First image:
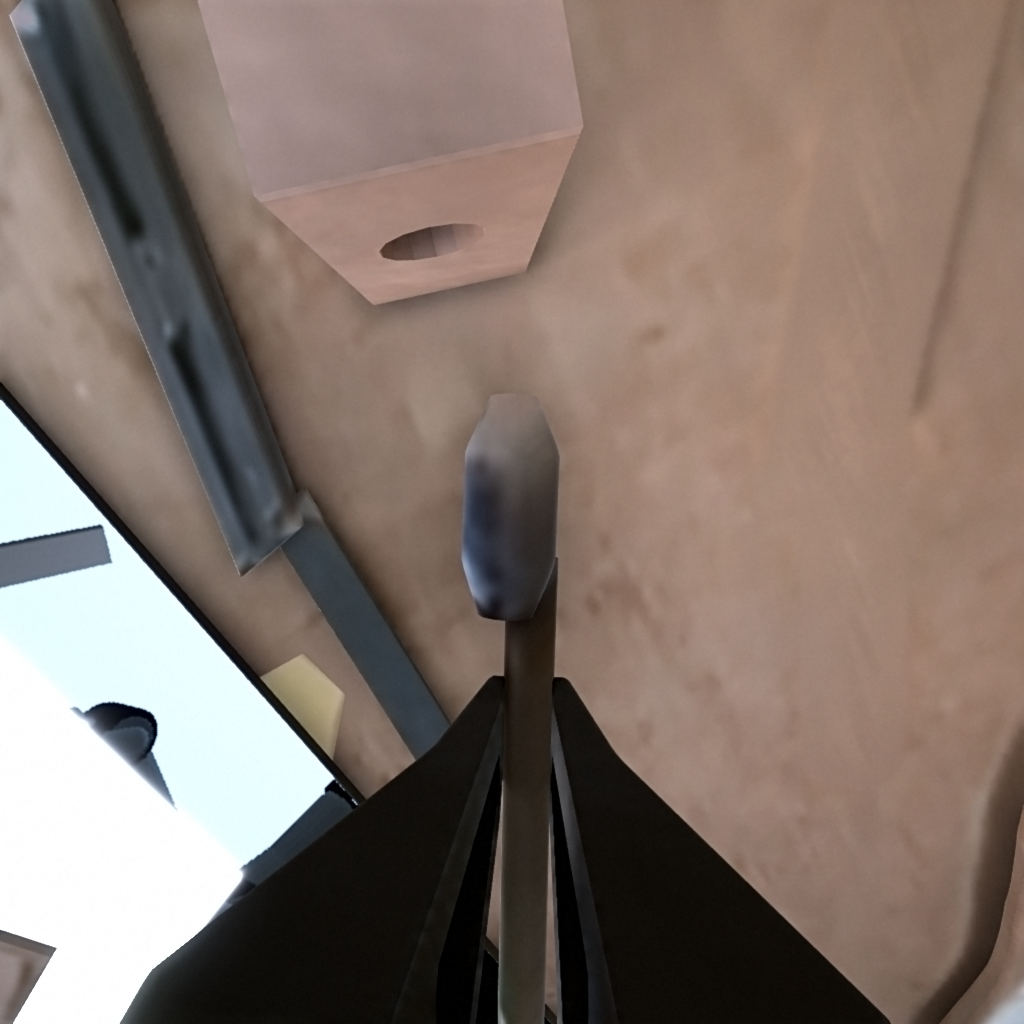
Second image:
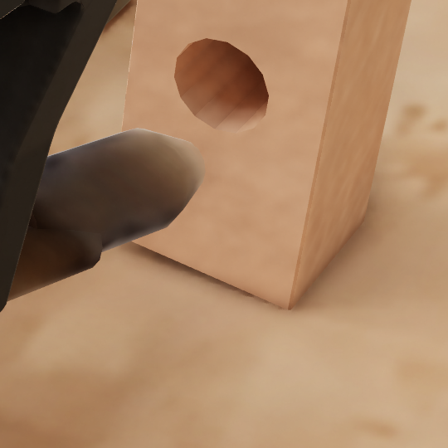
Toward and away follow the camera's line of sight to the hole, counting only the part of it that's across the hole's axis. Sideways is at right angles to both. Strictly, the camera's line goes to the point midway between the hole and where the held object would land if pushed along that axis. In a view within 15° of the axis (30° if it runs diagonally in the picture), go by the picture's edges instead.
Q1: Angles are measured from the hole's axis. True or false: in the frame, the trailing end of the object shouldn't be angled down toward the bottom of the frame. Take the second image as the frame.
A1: False
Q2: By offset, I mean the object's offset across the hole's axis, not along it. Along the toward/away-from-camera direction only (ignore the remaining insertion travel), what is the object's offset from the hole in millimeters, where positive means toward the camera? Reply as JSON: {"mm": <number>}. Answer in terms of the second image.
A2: {"mm": 7.4}
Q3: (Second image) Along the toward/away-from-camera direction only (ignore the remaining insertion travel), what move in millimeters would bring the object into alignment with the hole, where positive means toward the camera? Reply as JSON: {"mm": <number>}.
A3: {"mm": -7.4}
